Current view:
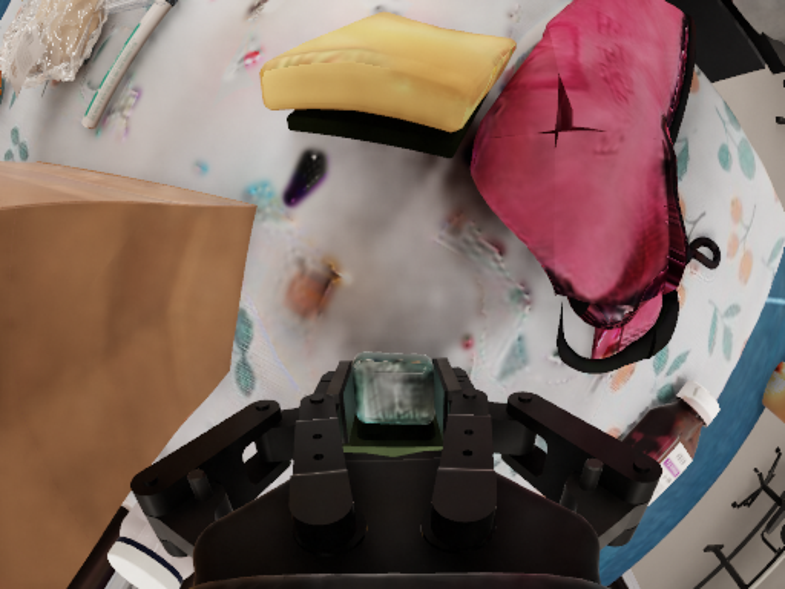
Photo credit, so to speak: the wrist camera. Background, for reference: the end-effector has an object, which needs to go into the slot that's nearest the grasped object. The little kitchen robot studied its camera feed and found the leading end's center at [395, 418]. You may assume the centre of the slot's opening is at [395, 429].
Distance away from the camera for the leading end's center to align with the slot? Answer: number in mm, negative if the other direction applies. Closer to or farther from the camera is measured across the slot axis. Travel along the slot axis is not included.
-0.1
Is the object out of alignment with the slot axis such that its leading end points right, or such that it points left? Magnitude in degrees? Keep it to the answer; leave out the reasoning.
0°
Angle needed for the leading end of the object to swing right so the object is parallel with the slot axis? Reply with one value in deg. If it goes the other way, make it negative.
0
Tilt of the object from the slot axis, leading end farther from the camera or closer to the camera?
Closer
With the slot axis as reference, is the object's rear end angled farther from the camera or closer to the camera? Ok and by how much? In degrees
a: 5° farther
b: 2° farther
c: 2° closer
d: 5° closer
a
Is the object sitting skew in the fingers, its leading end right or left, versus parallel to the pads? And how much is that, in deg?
3° left
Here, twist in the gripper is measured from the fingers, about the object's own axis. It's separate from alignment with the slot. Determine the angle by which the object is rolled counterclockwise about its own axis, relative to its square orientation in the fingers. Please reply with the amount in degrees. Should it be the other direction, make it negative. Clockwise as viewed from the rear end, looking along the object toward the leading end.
-1
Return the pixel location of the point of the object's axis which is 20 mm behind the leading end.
[396, 380]
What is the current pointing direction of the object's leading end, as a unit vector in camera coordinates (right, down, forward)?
[-0.02, 0.99, 0.15]
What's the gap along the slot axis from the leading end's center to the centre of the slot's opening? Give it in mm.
6.1 mm
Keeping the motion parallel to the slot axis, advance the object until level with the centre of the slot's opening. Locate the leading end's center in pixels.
[395, 429]
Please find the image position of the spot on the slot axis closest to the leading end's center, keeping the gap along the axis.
[396, 419]
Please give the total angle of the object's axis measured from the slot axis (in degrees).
5
